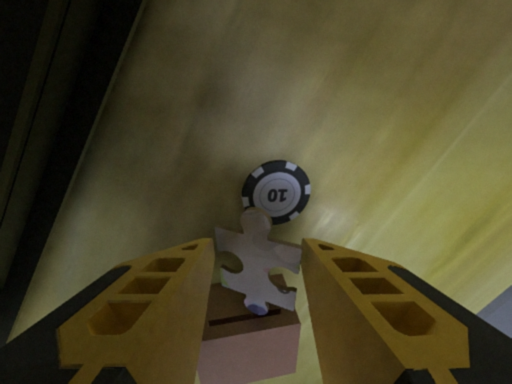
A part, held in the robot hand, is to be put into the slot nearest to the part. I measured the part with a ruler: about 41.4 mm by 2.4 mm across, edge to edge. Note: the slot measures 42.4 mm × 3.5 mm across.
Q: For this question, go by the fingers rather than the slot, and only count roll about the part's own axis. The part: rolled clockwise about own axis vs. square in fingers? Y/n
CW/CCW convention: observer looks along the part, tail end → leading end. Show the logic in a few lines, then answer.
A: Across its leading end, its midline runs from (249, 309) to (263, 314)
Square in the fingers, that would run from (249, 311) to (264, 311)
So it's rolled about 22° clockwise
Answer: yes

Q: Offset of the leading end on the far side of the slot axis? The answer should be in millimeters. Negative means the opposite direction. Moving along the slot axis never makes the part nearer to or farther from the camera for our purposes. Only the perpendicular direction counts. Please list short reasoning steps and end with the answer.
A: Leading end at (256, 311), slot at (245, 317)
Gap along the axis ≈ 2.4 mm
Pushed straight in, it lands at (256, 314)
Its miss has a component of 1.9 px further from the camera
Scale that way ≈ 1.67 px/mm
Offset = 1.9 / 1.67 = 1.1 mm
Answer: 1.1

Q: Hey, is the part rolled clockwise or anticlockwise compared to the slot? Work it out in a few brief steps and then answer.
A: Across its leading end, its midline runs from (249, 309) to (263, 314)
Matched to the slot, that would run from (249, 313) to (263, 310)
So it's rolled about 31° clockwise
Answer: clockwise

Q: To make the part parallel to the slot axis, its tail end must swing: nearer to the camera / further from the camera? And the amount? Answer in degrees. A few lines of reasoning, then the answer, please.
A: Leading end at (256, 311)
50 mm back along its center line: (256, 246)
If it were straight, that would be at (254, 241)
The difference has a component of 4.1 px nearer to the camera
At about 1.39 px/mm, that's 4.1 / 1.39 = 2.9 mm
Its tail end leans asin(2.9 / 50) = 3° that way, so its leading end points further from the camera
Answer: further, 3°
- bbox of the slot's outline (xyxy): [207, 308, 282, 326]
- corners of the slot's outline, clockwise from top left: (208, 320), (280, 308), (282, 313), (207, 326)
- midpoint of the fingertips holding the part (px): (256, 246)
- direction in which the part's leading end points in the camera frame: [0.00, 0.88, 0.47]
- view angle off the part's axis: 32°
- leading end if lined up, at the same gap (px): (245, 314)
